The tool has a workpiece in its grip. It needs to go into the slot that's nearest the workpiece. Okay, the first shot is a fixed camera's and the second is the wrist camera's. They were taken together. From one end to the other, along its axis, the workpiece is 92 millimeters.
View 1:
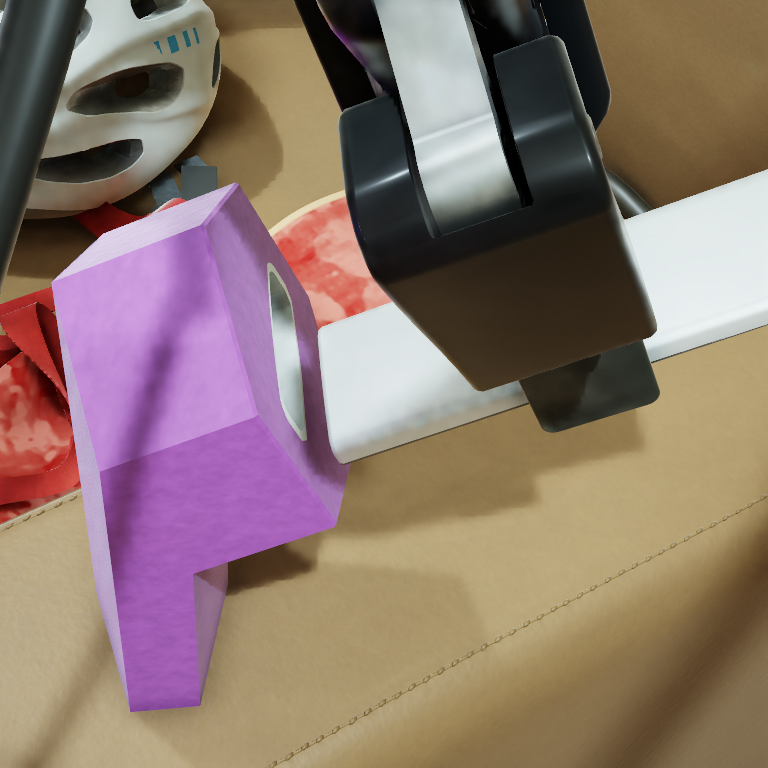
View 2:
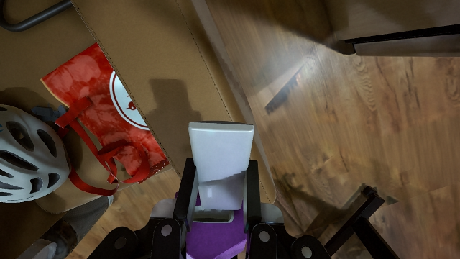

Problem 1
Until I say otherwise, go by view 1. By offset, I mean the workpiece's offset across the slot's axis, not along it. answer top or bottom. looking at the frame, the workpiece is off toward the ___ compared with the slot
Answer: bottom

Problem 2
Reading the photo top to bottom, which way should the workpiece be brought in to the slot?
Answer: Toward the top

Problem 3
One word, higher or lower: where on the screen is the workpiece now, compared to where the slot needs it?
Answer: lower

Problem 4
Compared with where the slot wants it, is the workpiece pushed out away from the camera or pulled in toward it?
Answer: Pulled in
